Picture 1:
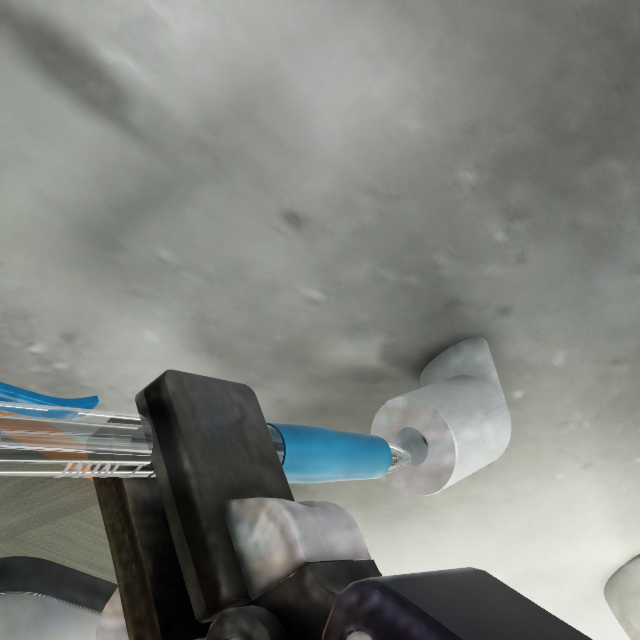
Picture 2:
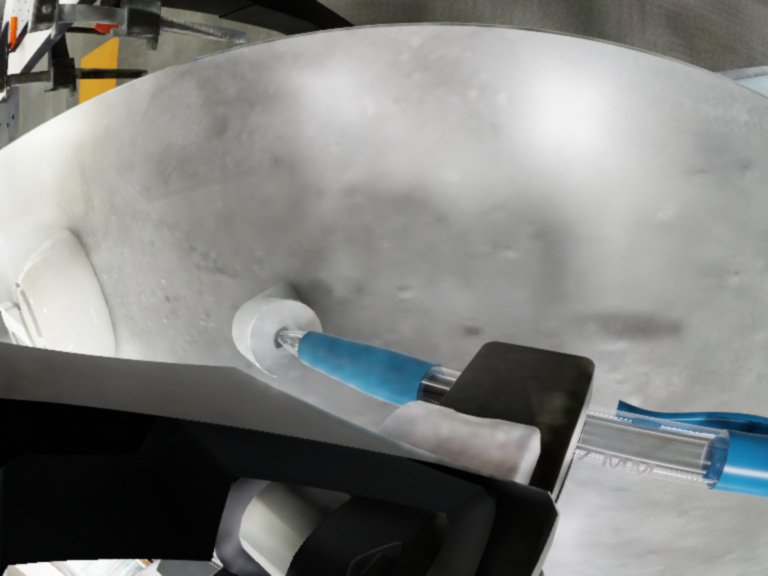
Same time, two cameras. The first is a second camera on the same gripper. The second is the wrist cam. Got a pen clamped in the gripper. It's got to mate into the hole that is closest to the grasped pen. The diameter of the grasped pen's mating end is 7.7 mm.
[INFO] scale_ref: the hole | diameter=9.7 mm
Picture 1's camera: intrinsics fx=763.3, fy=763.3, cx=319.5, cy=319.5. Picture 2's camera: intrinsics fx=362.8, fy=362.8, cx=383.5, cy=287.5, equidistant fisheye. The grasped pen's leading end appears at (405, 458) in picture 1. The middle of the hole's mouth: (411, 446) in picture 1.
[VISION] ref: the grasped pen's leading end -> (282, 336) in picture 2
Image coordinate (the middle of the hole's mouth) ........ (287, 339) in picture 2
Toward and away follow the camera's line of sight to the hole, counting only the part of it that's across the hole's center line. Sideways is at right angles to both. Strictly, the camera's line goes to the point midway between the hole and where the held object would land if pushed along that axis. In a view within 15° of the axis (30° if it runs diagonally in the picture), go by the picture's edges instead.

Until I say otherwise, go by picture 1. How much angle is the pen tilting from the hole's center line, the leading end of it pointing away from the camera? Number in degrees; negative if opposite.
11
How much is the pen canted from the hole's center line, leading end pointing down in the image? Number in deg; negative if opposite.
13
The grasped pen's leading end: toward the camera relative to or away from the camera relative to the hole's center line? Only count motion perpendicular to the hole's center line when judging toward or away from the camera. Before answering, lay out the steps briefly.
Picture 1: leading end at (405, 458), hole at (411, 446)
Picture 2: leading end at (282, 336), hole at (287, 339)
Let g be the gap along the axis, d the offset away from picture 1's camera, and s the offset downward in picture 1
s ≈ 2.0 mm
In picture 1 it looks 2.7 mm out along the axis: 0.6 g + 0.8 d - 0.01 s = 2.7
In picture 2 it looks -1.9 mm out along the axis: 0.35 g - 0.59 d - 0.72 s = -1.9
Solving: g = 2.0 mm, d = 1.9 mm
Answer: Away
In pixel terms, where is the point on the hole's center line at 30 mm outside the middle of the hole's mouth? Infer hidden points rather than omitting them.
(335, 480)
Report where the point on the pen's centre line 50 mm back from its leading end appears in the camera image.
(277, 452)
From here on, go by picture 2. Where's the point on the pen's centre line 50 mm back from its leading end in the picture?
(415, 384)
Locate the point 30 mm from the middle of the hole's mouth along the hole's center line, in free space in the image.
(328, 355)
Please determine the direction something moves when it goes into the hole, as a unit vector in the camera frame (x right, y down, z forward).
[-0.56, 0.00, 0.83]
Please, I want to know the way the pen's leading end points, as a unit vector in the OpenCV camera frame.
[-0.76, -0.12, 0.64]
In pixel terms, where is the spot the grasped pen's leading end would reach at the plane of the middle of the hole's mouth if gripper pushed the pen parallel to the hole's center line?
(280, 335)
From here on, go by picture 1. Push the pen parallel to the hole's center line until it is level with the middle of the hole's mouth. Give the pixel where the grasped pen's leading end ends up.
(409, 456)
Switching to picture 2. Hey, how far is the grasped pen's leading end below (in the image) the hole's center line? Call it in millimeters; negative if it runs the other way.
-0.1
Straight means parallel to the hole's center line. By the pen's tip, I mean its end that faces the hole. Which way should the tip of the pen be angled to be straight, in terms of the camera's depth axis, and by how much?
Away from the camera, 17°
